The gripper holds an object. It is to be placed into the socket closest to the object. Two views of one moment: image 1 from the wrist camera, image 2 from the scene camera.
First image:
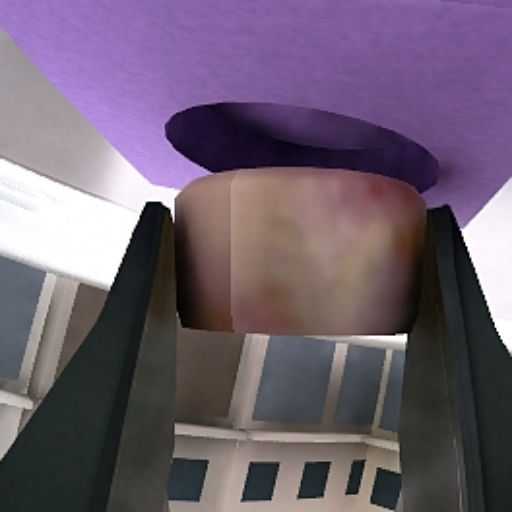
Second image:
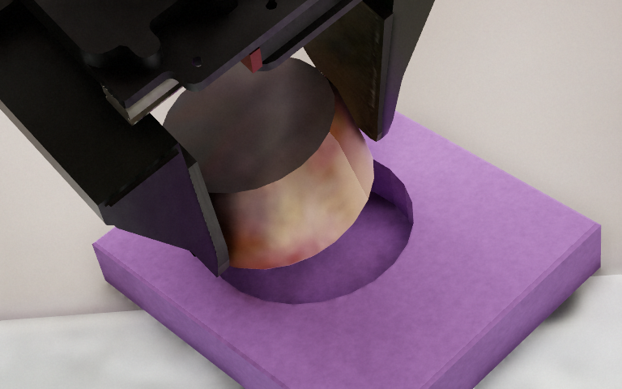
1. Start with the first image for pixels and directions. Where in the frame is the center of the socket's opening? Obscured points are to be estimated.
(300, 163)

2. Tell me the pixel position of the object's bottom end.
(300, 199)

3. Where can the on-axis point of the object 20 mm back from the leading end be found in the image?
(297, 288)

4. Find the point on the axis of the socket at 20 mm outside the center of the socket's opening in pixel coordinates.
(283, 256)

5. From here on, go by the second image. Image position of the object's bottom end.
(278, 192)

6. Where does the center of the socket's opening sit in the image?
(307, 222)

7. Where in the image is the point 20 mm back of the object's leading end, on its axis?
(257, 146)

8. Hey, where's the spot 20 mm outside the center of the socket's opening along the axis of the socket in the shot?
(297, 170)

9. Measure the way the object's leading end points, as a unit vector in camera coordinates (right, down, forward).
[0.26, 0.62, 0.74]

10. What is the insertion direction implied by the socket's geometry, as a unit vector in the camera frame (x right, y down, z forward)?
[0.13, 0.69, 0.71]

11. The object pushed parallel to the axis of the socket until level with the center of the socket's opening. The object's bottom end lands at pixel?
(280, 205)

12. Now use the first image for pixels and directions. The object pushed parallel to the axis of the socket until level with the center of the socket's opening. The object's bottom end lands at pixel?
(304, 178)

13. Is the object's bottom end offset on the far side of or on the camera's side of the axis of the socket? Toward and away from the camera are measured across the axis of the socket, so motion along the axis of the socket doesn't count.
far side

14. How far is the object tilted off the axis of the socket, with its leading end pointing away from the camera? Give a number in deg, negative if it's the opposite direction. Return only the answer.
-1

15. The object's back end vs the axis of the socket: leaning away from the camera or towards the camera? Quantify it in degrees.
1° away

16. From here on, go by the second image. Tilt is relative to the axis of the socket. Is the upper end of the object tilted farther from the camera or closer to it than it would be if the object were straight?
closer

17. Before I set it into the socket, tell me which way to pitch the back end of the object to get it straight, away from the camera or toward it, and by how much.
Away from the camera by 3°
